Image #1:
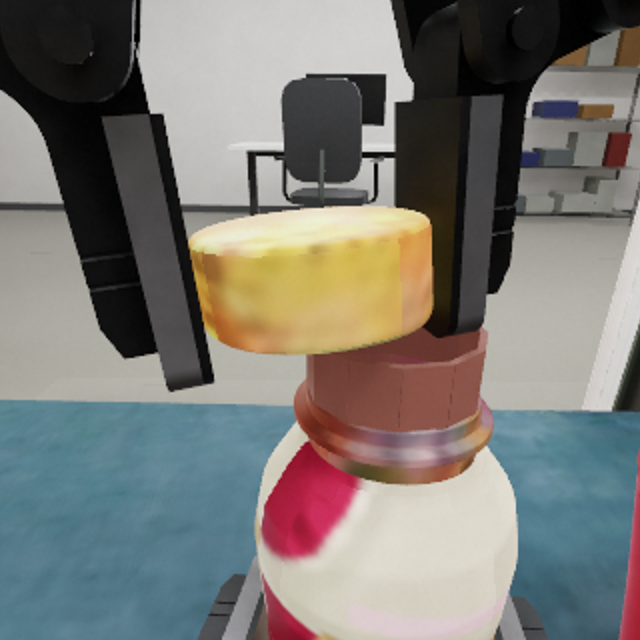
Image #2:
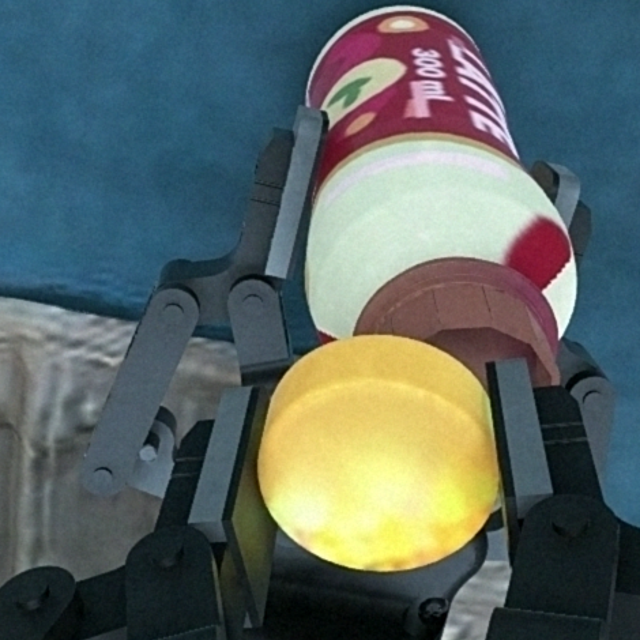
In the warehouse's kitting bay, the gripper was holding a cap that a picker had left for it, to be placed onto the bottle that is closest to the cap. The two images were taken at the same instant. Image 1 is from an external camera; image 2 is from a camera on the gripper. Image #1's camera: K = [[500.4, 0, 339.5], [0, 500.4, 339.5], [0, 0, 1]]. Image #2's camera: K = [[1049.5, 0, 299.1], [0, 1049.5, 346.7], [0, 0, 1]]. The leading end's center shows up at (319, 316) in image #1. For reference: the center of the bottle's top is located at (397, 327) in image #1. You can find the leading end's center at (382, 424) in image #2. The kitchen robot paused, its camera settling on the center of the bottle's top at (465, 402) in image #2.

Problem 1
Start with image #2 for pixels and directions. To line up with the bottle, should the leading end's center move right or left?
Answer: Right
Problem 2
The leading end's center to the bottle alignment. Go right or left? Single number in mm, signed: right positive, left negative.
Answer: 14.7
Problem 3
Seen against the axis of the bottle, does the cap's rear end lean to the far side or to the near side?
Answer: Near side
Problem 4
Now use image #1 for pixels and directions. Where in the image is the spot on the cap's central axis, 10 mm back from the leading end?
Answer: (314, 259)
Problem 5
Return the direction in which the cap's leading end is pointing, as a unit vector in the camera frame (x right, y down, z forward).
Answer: [0.07, 0.92, 0.40]
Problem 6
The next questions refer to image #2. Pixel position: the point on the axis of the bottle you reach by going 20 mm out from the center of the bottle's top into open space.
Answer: (480, 475)
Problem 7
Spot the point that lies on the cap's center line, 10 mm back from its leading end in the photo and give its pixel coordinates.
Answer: (380, 459)
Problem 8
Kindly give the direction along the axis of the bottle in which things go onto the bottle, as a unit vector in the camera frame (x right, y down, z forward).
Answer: [0.02, -0.53, 0.85]
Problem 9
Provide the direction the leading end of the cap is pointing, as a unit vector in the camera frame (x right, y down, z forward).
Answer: [0.09, -0.52, 0.85]
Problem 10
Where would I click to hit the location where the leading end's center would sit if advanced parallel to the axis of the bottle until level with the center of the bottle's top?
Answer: (381, 411)
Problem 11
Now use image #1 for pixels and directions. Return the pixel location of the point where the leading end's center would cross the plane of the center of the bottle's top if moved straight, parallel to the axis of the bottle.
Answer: (319, 335)
